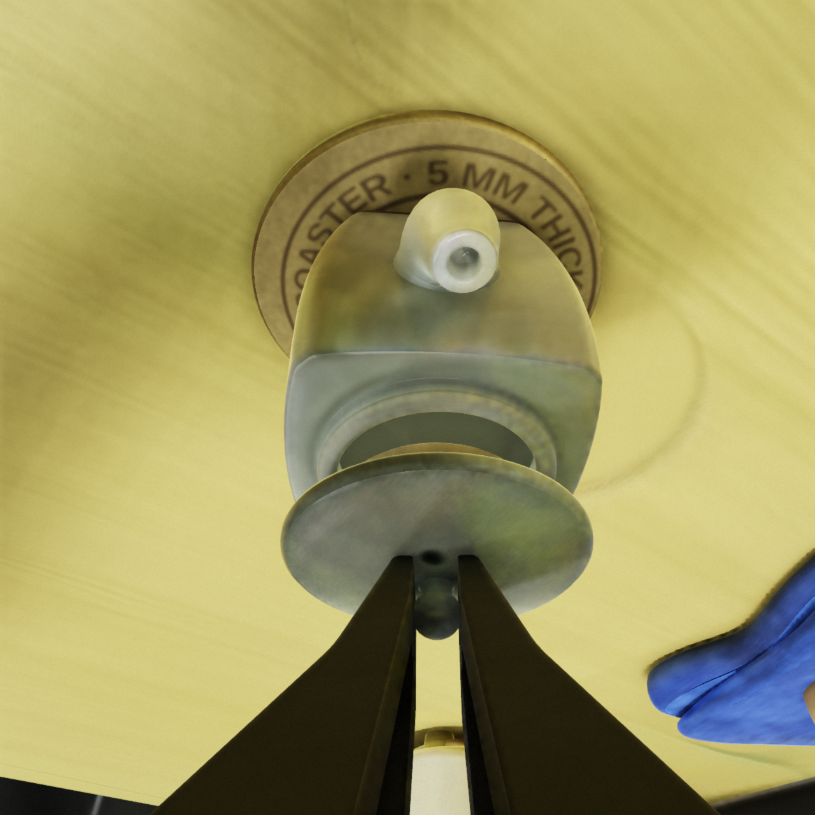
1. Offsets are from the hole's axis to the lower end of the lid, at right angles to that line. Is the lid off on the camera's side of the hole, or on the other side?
the camera's side
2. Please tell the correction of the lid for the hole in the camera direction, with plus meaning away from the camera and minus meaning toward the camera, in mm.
+3.2 mm
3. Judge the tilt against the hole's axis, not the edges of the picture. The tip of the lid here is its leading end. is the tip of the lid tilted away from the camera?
no
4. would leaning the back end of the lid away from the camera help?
no
